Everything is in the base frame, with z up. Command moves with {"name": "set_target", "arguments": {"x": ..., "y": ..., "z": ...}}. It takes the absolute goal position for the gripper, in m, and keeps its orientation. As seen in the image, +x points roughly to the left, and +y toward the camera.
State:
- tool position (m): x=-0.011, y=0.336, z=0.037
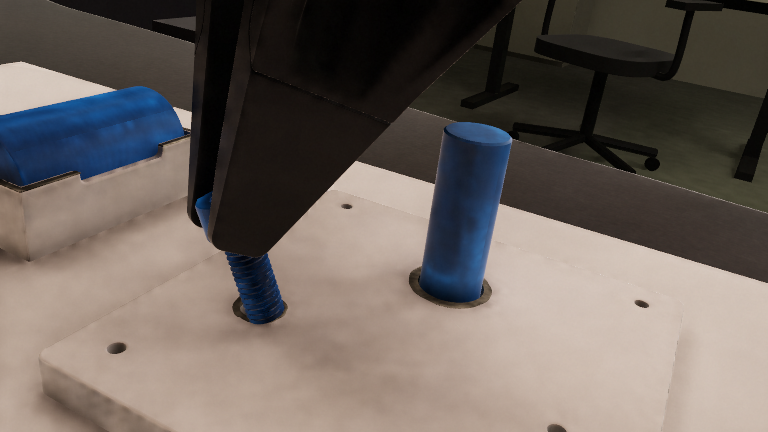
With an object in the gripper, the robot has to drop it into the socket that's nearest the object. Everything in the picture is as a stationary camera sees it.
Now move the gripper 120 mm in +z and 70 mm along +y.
{"name": "set_target", "arguments": {"x": -0.011, "y": 0.406, "z": 0.157}}
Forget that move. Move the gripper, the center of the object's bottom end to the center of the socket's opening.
{"name": "set_target", "arguments": {"x": -0.009, "y": 0.328, "z": 0.033}}
